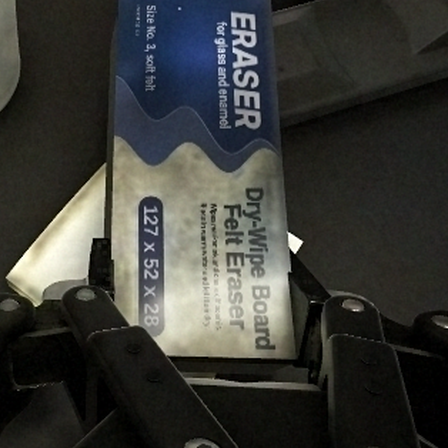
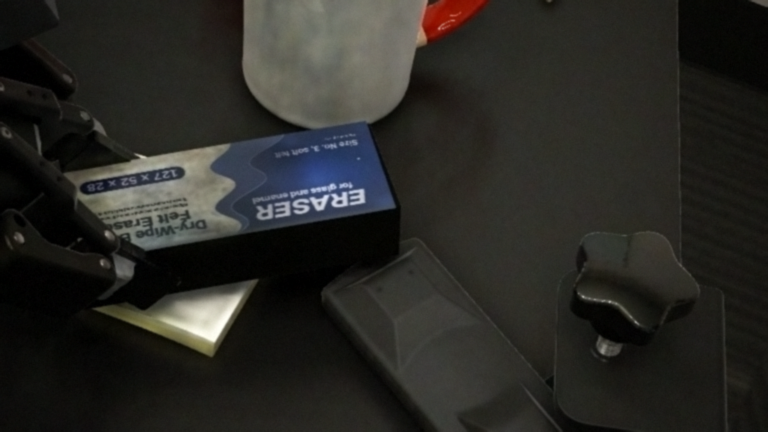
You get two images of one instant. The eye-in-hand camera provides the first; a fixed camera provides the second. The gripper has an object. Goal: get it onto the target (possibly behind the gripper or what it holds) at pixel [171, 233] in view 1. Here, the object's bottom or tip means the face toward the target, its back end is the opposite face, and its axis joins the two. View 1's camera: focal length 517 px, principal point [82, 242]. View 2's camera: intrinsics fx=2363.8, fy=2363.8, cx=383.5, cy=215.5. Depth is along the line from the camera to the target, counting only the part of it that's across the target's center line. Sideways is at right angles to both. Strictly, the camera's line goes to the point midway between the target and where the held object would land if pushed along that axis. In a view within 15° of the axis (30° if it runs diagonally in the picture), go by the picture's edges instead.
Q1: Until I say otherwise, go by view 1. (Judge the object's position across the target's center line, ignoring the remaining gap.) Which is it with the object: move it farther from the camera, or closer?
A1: Move it closer to the camera, 13.7 mm.
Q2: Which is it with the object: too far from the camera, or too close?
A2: Too far from the camera, 13.7 mm.
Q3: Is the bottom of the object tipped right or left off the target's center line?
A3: right
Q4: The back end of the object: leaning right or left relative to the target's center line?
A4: left
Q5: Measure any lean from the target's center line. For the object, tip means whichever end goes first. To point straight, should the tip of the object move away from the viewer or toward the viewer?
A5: toward
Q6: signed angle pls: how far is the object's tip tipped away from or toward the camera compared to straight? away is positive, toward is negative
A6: +7°
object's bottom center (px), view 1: [180, 189]
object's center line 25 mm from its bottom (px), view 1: [188, 158]
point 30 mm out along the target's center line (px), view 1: [187, 194]
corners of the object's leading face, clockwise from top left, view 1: [110, 41], [248, 40], [268, 376], [99, 369]
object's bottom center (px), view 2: [229, 235]
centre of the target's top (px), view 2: [194, 248]
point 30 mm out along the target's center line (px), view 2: [197, 199]
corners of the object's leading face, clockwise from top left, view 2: [63, 215], [369, 164], [399, 256], [81, 311]
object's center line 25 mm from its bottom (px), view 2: [226, 192]
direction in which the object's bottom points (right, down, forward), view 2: [0.01, 0.70, 0.72]
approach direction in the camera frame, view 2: [-0.10, 0.66, 0.75]
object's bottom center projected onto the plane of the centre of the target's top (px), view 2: [228, 248]
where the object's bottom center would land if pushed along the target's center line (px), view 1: [176, 200]
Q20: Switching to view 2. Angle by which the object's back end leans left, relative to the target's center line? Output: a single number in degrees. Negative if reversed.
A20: +6
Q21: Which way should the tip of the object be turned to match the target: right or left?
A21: Left
